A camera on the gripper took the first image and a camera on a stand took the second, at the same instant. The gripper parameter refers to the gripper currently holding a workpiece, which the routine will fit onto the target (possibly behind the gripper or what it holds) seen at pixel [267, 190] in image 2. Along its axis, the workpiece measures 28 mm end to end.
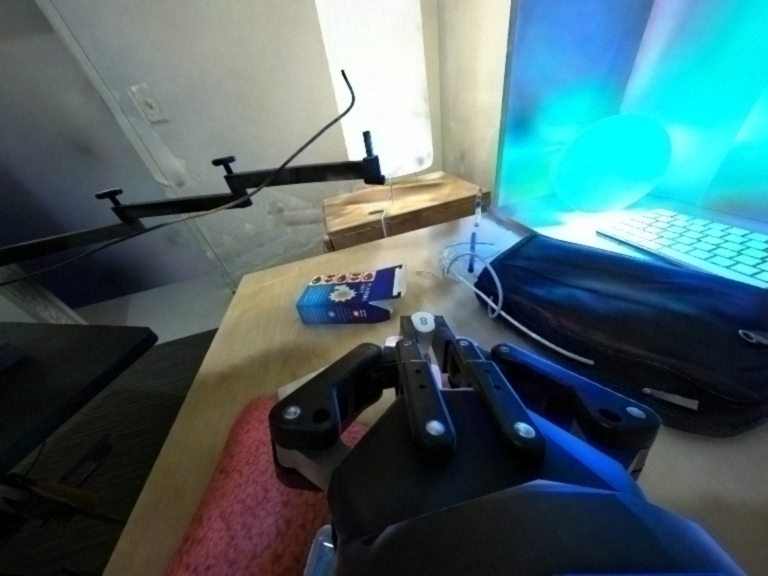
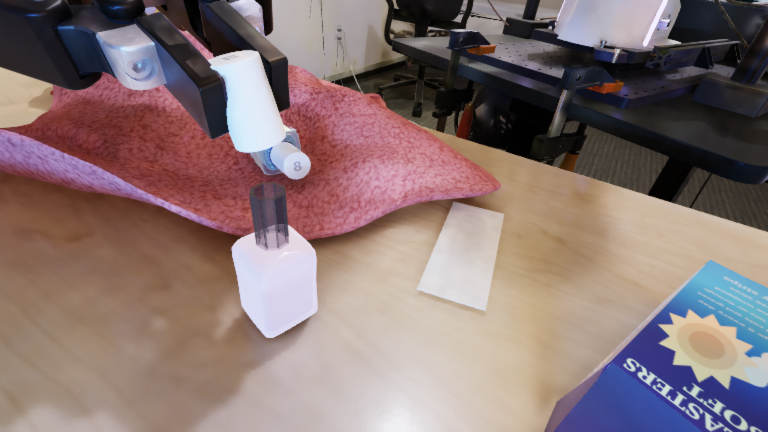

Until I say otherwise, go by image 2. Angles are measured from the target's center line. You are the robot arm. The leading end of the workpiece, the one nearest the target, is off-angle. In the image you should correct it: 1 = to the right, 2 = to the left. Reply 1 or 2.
2
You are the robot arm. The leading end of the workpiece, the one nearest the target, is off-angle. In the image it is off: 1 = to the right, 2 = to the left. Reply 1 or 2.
1
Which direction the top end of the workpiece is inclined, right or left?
It is inclined to the left.
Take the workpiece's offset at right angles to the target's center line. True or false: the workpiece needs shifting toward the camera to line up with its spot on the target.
True
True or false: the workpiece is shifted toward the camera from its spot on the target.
False
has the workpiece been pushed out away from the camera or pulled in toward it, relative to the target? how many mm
pushed out away from the camera, 3 mm
